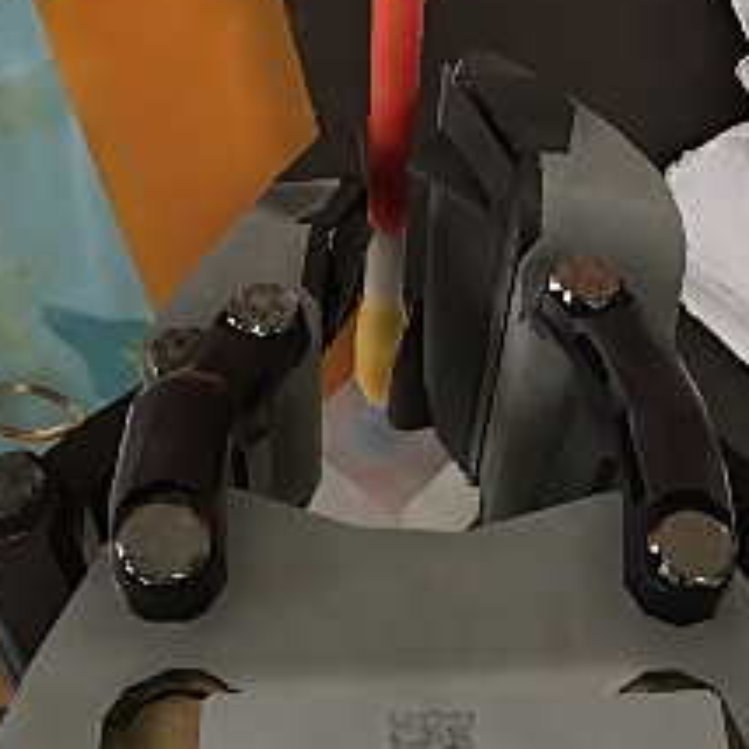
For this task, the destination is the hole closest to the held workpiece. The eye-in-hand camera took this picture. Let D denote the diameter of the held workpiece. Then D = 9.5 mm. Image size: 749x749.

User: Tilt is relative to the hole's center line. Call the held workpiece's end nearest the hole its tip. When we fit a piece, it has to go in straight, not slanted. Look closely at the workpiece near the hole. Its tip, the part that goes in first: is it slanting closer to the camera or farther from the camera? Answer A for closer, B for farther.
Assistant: A
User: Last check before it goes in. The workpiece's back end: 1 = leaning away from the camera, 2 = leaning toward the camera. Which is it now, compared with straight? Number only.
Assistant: 1
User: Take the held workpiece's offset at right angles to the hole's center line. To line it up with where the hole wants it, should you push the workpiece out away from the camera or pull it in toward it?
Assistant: Pull in
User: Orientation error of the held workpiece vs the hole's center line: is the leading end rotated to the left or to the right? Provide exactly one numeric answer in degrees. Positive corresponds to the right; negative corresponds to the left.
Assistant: -1
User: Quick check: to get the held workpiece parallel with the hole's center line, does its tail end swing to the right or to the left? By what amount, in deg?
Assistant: 1 degree left
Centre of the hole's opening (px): (376, 436)
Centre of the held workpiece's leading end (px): (378, 407)
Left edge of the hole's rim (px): (342, 435)
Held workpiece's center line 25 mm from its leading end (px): (383, 322)
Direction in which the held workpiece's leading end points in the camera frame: [-0.02, 0.61, 0.80]
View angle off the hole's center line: 28 degrees
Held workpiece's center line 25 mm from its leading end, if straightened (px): (380, 337)
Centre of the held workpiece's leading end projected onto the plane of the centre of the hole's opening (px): (378, 421)
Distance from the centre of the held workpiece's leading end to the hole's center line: 3.4 mm
